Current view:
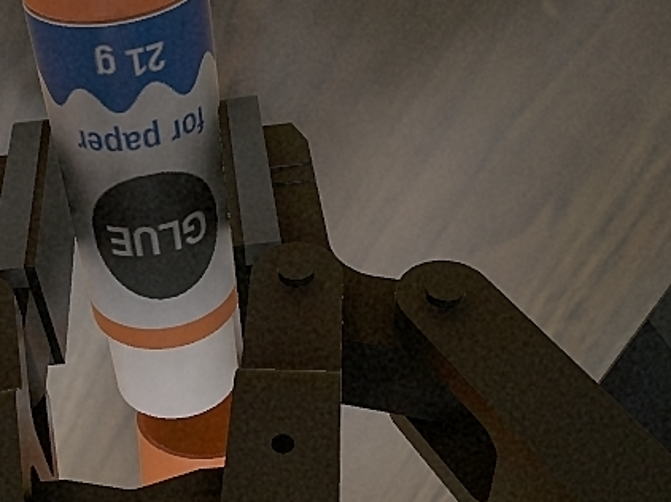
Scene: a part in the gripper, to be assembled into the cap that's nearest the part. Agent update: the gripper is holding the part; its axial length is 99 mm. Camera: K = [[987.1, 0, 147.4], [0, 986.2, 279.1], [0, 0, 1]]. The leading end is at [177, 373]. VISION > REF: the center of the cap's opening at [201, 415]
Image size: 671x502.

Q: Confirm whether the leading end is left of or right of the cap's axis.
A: left
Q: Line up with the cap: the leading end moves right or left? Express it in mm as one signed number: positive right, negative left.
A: 4.8
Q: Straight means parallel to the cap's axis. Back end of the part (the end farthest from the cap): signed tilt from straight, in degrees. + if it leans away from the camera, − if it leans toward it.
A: -9°
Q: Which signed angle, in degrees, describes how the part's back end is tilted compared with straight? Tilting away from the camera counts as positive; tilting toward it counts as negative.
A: -9°
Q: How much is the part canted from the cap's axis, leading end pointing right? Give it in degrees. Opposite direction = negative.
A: 5
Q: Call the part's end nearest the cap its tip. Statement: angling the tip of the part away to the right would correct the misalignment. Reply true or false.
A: false
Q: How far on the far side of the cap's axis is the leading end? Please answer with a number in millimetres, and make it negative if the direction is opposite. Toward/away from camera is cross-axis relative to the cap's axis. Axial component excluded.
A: -2.8
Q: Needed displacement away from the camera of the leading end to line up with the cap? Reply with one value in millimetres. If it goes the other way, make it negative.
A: 2.8
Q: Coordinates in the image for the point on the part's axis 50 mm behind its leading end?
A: [144, 168]
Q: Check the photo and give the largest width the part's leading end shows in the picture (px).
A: 121 px
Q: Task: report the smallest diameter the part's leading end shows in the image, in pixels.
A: 85 px
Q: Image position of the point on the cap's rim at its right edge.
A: [261, 414]
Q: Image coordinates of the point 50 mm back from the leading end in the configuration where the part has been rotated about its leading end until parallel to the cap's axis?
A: [169, 145]
